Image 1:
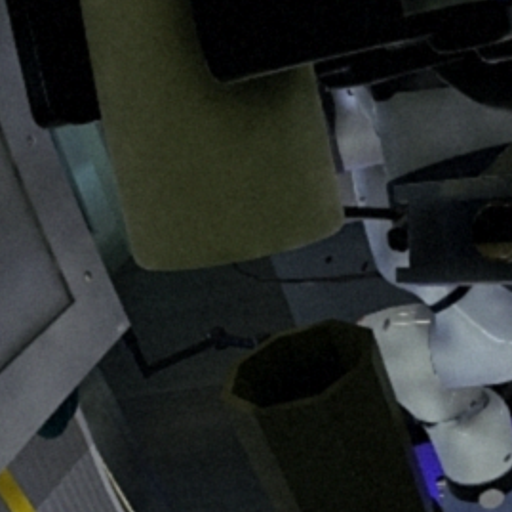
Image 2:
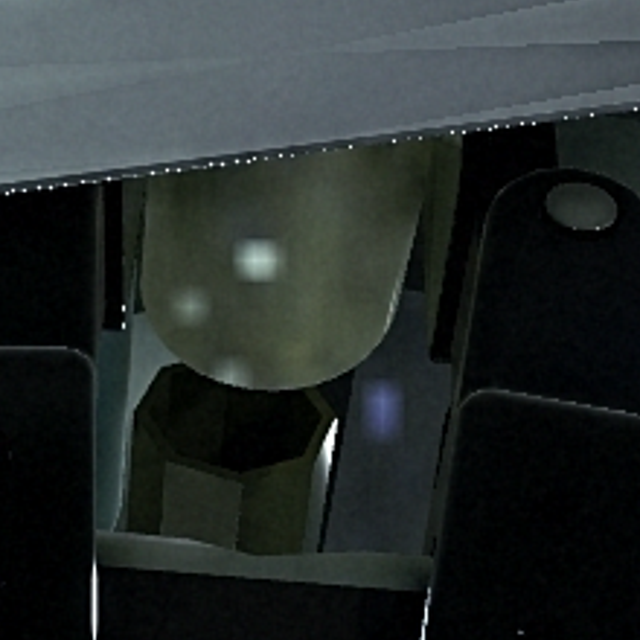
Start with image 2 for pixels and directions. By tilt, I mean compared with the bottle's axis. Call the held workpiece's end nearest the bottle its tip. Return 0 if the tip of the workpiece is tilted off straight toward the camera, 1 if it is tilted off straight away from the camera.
1
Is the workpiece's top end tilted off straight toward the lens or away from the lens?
Toward the lens, 14 degrees.
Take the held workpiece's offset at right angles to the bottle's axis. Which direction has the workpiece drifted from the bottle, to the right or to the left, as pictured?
It has drifted to the right.
